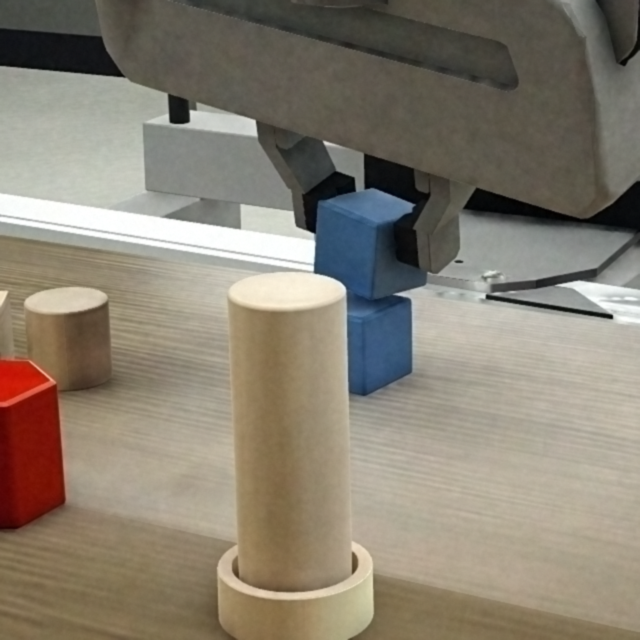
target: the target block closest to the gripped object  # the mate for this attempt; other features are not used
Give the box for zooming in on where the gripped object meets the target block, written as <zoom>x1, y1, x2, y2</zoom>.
<zoom>250, 180, 480, 410</zoom>
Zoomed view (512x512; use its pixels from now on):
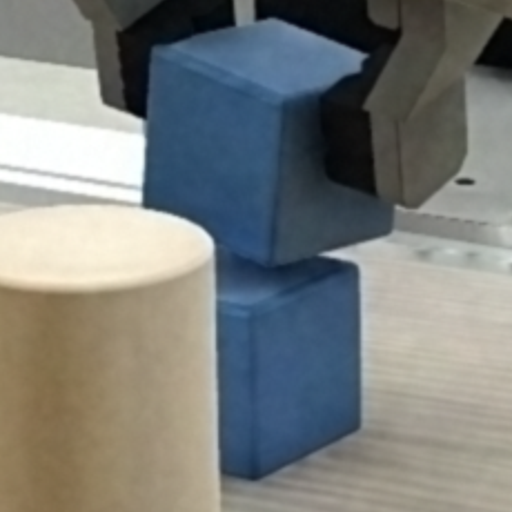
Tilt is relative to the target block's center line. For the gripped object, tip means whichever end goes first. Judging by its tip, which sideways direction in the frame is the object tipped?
Left
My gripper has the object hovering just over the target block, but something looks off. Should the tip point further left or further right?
Further right.
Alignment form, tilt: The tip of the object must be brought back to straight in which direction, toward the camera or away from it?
The tip must be brought back 3° toward the camera.
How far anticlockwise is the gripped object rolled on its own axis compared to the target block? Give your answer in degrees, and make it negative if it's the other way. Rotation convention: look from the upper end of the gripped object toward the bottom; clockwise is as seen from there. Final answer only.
-9
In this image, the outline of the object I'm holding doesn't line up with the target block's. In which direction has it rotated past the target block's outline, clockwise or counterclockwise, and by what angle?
Clockwise, 9°.
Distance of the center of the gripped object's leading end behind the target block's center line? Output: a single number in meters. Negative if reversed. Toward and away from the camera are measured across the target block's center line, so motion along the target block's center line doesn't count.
0.0076
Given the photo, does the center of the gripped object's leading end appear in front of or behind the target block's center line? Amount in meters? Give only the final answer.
0.0076 m behind
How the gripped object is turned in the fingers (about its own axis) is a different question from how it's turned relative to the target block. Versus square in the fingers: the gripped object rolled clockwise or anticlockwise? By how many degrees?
9° clockwise
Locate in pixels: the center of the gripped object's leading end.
(266, 224)
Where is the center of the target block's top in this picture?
(232, 268)
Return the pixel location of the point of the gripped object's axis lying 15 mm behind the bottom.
(275, 133)
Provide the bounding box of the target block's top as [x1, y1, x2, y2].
[101, 229, 362, 310]
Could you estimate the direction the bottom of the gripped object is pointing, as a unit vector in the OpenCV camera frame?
[-0.09, 0.92, 0.37]
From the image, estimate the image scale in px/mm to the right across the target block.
6.5
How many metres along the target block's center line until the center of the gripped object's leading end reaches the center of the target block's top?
0.0047 m
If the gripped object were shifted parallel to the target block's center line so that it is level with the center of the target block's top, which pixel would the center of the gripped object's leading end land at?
(266, 253)
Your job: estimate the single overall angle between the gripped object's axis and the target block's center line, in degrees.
7
